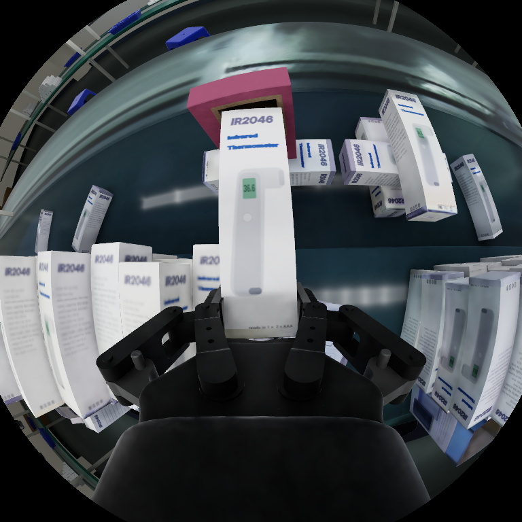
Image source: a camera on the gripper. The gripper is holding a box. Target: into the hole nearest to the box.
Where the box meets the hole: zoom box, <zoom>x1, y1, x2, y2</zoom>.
<zoom>70, 60, 370, 360</zoom>
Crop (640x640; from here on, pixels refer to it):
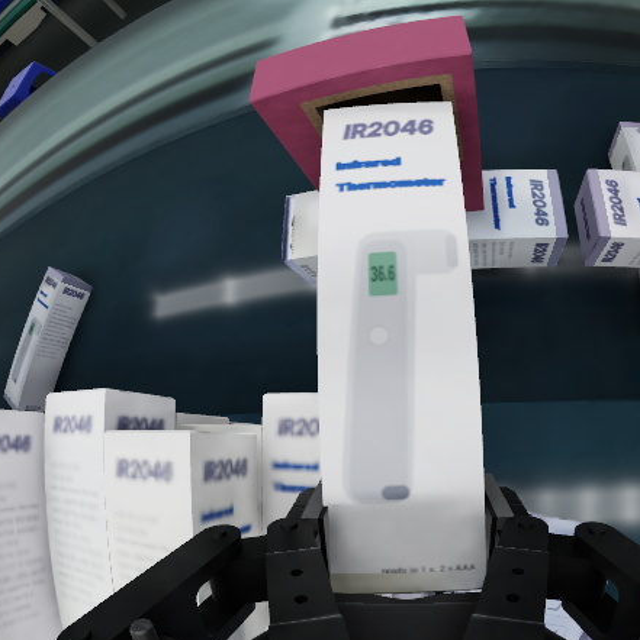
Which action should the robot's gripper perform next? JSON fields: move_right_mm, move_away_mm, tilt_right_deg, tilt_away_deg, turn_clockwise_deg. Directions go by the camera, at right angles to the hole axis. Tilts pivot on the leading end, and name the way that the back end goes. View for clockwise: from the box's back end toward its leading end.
{"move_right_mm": -0.2, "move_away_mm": -1.9, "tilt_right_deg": 1, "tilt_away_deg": 0, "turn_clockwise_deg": -9}
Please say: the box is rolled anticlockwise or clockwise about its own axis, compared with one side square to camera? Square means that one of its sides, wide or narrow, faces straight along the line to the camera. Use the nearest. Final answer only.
anticlockwise
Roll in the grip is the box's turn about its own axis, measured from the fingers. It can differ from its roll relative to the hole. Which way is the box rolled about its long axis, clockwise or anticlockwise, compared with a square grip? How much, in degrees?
anticlockwise, 1°
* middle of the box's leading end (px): (391, 139)
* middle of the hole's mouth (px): (389, 131)
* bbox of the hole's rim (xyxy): [315, 83, 453, 171]
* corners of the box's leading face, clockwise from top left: (324, 108), (451, 100), (444, 168), (343, 174)
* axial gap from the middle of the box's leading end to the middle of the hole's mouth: 3.4 mm
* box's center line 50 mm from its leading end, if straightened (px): (396, 239)
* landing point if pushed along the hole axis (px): (390, 133)
